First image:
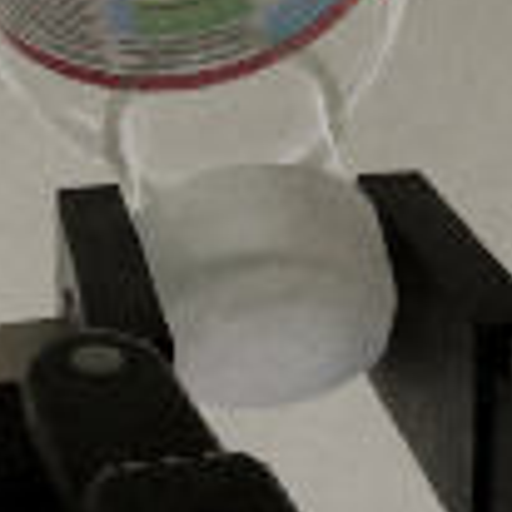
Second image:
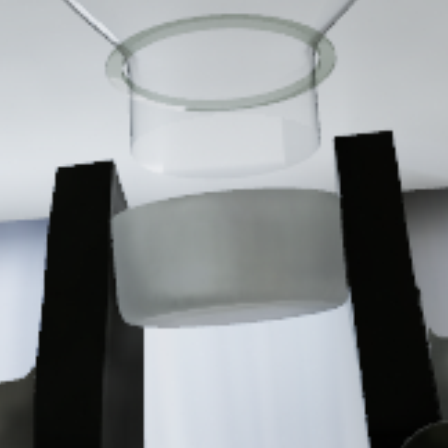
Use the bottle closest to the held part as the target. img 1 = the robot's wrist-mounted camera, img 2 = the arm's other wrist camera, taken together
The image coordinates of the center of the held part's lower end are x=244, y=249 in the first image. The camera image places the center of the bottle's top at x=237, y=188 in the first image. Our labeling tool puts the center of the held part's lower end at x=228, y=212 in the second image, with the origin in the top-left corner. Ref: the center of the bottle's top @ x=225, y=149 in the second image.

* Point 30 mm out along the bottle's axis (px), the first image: x=291, y=408
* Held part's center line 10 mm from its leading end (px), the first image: x=262, y=327
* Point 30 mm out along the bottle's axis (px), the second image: x=241, y=412
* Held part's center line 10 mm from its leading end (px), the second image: x=236, y=299
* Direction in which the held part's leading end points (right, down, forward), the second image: [-0.09, -0.95, 0.28]
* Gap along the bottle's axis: 7.1 mm
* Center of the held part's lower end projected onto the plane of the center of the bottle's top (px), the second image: x=224, y=155
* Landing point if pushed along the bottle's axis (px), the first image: x=233, y=203
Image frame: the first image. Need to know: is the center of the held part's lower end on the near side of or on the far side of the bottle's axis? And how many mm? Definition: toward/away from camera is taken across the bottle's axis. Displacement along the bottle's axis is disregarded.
Far side, 2.0 mm
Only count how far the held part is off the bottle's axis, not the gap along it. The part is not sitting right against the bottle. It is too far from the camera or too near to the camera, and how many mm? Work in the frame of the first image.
Too far from the camera, by 2.0 mm.
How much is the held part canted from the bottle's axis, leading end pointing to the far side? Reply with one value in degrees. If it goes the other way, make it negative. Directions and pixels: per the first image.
-7
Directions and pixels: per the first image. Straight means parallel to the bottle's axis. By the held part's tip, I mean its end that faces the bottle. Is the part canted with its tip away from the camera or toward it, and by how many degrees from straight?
Tip toward the camera, 7°
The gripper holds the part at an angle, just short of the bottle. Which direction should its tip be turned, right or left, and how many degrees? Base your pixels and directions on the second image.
Right, 2 degrees
